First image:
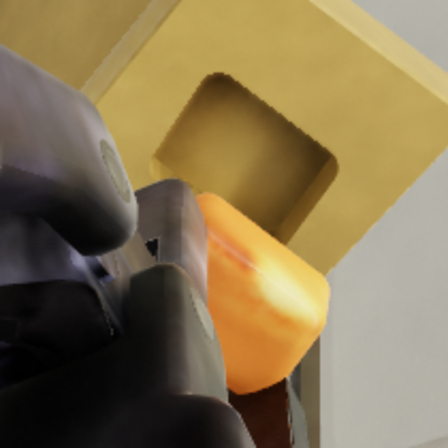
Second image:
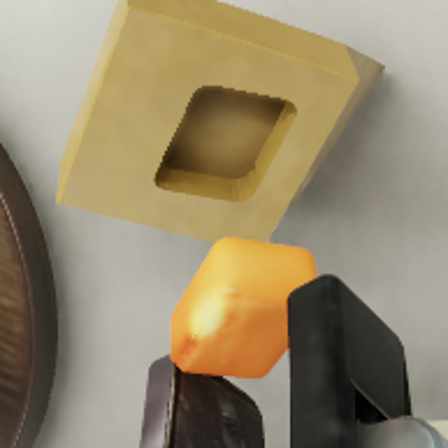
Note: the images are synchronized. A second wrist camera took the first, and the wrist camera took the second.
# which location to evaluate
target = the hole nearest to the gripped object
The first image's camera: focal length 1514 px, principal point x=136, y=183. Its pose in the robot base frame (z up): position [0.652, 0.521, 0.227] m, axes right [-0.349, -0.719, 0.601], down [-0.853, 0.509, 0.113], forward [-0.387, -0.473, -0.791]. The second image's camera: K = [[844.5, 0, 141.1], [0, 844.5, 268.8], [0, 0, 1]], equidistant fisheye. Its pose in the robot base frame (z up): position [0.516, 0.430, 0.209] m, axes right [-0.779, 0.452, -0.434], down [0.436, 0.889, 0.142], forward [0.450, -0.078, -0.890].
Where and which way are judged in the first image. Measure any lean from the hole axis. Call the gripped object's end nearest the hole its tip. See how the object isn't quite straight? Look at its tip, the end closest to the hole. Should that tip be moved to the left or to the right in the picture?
Left
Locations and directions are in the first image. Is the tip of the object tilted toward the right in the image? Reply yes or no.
yes
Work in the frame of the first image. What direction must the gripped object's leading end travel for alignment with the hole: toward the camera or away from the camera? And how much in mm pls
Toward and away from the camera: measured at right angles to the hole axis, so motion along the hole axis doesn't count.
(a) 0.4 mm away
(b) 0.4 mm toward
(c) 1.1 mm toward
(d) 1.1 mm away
d
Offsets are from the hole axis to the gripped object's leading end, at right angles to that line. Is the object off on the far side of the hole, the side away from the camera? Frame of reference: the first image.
No
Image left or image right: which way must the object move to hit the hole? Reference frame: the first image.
Image right
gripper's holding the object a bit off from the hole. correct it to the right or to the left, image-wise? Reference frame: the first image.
to the right
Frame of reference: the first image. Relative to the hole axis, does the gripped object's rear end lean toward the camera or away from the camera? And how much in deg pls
toward, 2 degrees
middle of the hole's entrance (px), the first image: x=244, y=166
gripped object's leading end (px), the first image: x=236, y=274
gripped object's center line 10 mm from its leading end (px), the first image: x=233, y=314
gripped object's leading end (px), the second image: x=238, y=279
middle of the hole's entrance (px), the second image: x=224, y=146
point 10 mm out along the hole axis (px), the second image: x=228, y=179
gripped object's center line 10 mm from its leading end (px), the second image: x=244, y=330
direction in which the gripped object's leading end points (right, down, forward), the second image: [-0.01, -0.75, 0.67]
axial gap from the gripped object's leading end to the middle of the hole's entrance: 32.6 mm
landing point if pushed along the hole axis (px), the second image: x=222, y=156
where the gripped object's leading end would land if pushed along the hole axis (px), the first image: x=229, y=160
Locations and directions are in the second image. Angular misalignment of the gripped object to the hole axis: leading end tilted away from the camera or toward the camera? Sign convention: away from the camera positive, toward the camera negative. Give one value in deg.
-5
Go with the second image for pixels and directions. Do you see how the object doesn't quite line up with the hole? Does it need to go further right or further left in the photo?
It needs to go further right.
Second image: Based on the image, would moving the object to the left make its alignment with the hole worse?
Yes
